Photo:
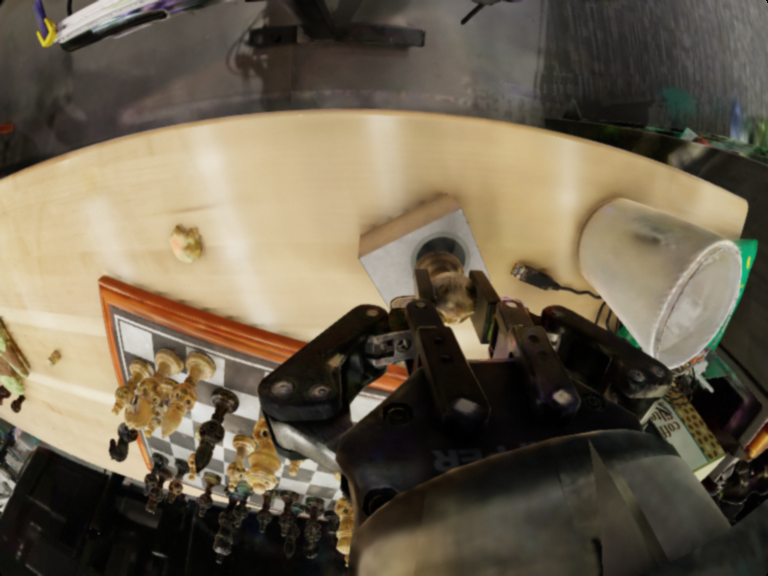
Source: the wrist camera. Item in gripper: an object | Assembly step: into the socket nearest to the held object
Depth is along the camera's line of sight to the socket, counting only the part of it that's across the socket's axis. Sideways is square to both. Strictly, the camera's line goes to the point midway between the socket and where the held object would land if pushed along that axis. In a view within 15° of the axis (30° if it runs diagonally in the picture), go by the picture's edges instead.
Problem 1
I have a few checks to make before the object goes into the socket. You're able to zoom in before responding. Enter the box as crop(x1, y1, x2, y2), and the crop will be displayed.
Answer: crop(360, 220, 530, 390)
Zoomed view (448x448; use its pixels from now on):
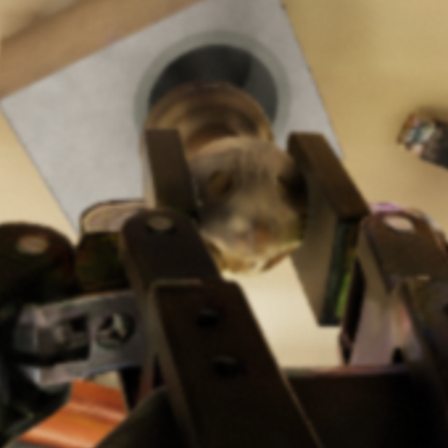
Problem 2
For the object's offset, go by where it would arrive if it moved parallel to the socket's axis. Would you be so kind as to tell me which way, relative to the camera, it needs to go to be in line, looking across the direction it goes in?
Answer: Toward the camera
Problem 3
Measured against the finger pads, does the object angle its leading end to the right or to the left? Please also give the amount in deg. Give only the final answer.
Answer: 0°
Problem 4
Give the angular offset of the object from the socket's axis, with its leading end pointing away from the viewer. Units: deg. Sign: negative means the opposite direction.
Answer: +12
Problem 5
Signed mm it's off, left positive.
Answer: 5.3 mm
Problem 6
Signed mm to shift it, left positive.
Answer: -5.3 mm
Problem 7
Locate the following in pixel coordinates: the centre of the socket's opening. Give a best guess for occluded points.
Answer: (213, 107)
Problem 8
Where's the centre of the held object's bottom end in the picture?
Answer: (205, 146)
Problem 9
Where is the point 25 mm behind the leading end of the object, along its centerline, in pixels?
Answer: (223, 176)
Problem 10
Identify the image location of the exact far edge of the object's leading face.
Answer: (231, 203)
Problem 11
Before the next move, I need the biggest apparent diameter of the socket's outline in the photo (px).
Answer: 133 px
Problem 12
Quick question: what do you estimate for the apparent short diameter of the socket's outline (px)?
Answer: 119 px
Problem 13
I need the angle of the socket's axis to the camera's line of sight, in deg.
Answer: 27°
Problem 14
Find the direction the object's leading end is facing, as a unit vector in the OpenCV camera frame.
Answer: [0.01, -0.29, 0.96]
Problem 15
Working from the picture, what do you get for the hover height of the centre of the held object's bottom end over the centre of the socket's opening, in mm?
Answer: 8.6 mm
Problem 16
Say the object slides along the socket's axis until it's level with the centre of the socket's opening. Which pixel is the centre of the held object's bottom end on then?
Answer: (199, 130)
